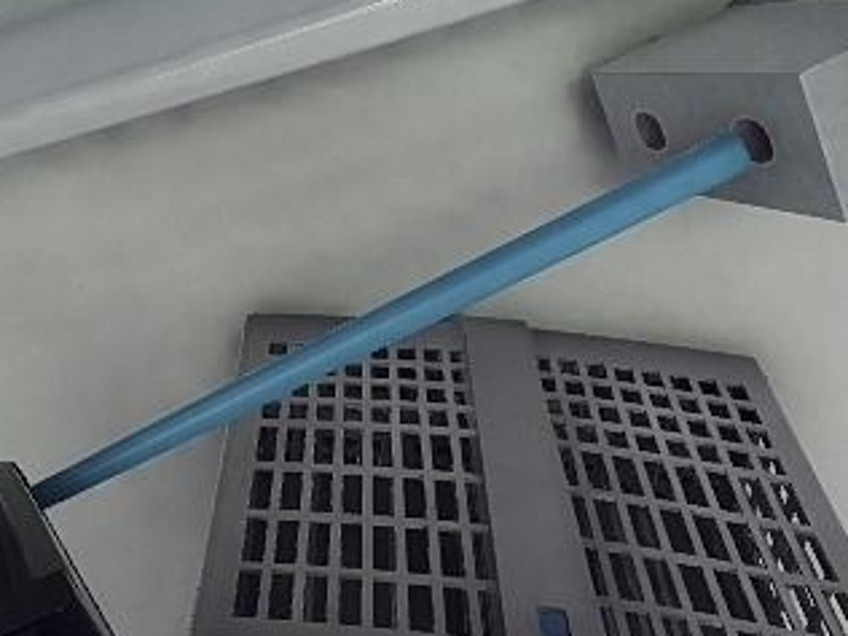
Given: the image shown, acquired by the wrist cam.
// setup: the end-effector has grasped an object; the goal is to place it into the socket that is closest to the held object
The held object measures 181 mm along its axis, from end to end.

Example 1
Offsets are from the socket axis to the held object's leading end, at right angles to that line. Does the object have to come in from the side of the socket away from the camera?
No
